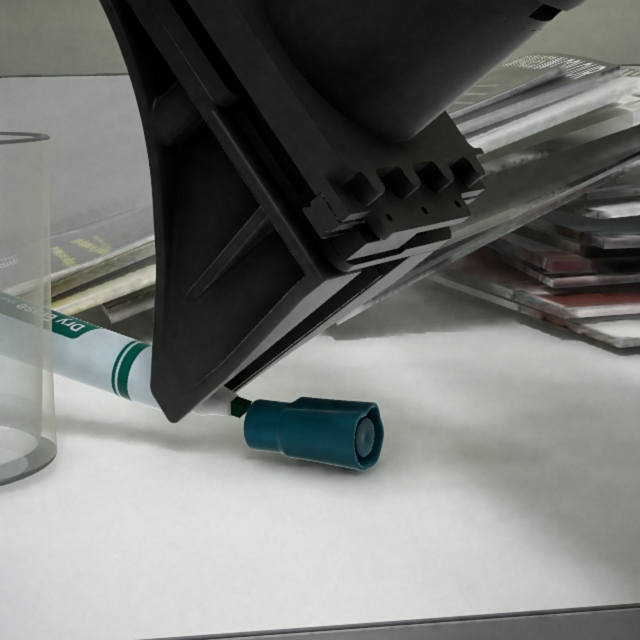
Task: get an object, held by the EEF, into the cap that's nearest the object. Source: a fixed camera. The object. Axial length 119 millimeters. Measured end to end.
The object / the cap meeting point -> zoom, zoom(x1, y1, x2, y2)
zoom(180, 330, 300, 450)
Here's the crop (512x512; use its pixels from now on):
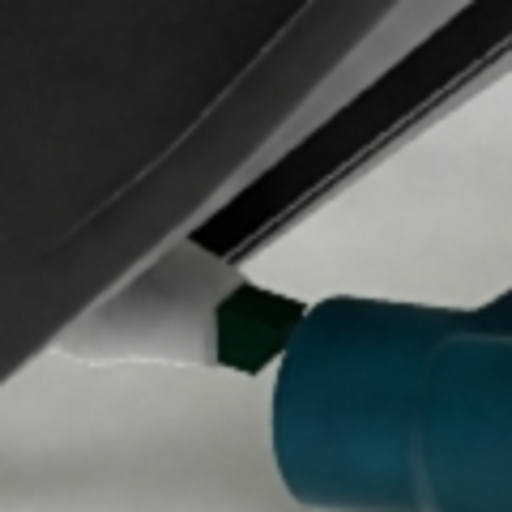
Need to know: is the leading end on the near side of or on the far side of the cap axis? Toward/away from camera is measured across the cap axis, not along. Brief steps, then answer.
Leading end at (295, 336), cap at (327, 403)
Gap along the axis ≈ 3.6 mm
Pushed straight in, it lands at (342, 341)
Its miss has a component of 7.9 px to the far side
Scale that way ≈ 8.07 px/mm
Offset = 7.9 / 8.07 = 1.0 mm
So: Far side
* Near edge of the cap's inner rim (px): (276, 397)
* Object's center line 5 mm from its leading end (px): (231, 314)
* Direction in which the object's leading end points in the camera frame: [0.85, 0.27, -0.45]
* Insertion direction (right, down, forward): [0.87, 0.07, -0.49]
